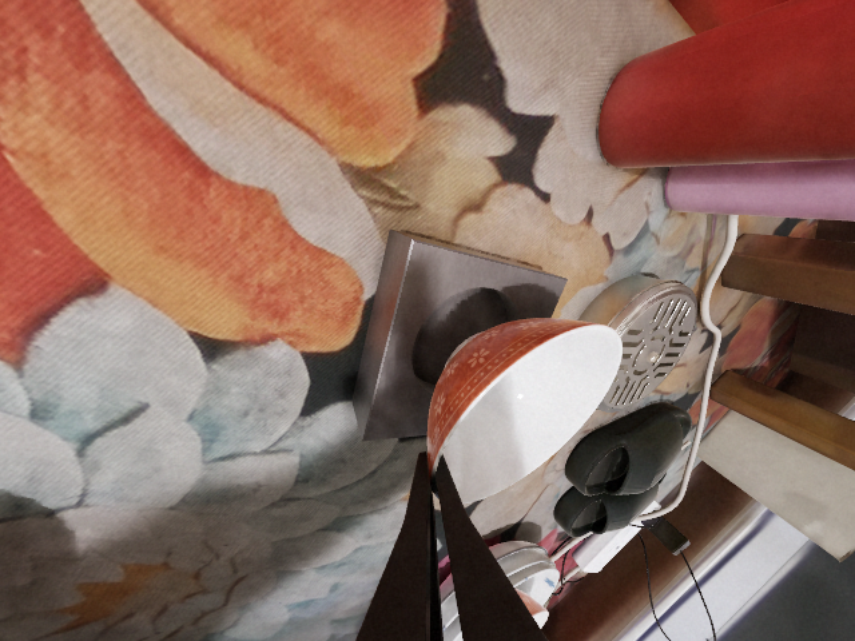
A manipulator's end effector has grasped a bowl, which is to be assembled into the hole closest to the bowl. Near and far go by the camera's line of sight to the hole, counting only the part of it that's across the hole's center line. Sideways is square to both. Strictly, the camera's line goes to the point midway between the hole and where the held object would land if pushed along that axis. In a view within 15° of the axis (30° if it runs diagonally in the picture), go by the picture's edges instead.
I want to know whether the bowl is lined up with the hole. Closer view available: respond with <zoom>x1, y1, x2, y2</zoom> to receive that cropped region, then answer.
<zoom>360, 220, 610, 470</zoom>
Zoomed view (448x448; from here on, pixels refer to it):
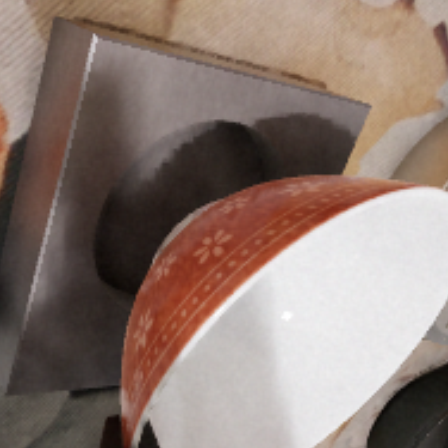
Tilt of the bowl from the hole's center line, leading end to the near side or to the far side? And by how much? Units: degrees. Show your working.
If it were straight, the bowl would be seen about 46° from end-on
It's seen about 56° from end-on
Its back end leans 56 - 46 = 10° to the far side, so its leading end points to the near side
Answer: near side, 10 degrees
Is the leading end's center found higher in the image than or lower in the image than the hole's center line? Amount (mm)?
lower, 4.4 mm
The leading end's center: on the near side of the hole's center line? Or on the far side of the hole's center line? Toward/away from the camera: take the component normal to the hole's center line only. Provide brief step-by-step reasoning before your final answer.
Leading end at (207, 254), hole at (197, 227)
Gap along the axis ≈ 4.6 mm
Pushed straight in, it lands at (200, 247)
Its miss has a component of 16.4 px to the far side
Scale that way ≈ 2.15 px/mm
Offset = 16.4 / 2.15 = 7.6 mm
Answer: far side
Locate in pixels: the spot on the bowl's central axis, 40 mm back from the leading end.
(291, 344)
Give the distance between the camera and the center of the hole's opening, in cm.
17.1 cm
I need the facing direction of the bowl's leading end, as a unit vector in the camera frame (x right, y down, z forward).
[-0.46, -0.51, 0.73]
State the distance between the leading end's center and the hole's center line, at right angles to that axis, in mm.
8.8 mm
